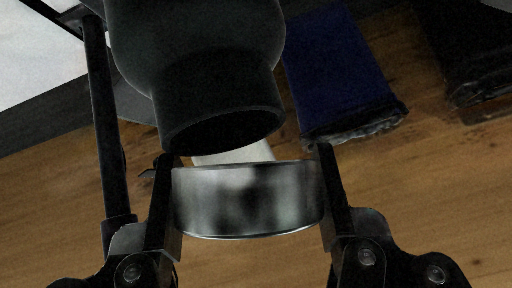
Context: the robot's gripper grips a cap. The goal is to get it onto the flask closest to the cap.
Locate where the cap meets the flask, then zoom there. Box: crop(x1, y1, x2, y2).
crop(40, 8, 320, 288)
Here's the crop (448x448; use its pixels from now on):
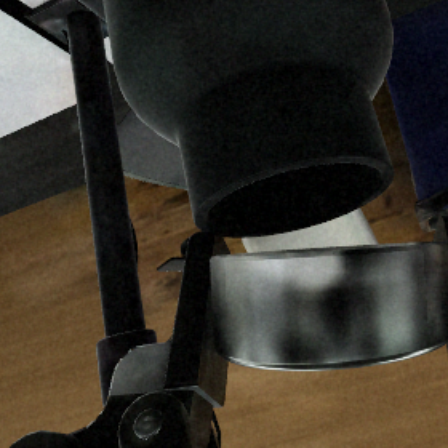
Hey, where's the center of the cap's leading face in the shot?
(330, 248)
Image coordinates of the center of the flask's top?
(298, 203)
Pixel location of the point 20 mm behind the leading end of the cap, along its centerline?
(335, 330)
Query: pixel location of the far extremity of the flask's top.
(306, 228)
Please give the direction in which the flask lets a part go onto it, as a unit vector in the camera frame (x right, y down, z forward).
[-0.27, -0.93, 0.26]
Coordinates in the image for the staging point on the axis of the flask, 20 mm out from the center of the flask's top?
(319, 283)
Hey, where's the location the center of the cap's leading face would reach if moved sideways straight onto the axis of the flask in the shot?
(310, 250)
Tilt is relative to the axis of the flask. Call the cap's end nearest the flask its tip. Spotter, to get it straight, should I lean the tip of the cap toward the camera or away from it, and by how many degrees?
Away from the camera, 13°
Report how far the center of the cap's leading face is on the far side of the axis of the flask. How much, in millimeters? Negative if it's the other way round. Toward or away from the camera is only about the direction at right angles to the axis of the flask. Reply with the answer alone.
4.4
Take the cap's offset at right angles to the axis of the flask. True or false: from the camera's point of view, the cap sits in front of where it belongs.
False
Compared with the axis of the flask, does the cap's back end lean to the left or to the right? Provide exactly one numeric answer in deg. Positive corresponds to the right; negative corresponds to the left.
-12
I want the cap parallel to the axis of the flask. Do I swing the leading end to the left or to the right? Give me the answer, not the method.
Left
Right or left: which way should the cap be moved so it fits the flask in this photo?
left
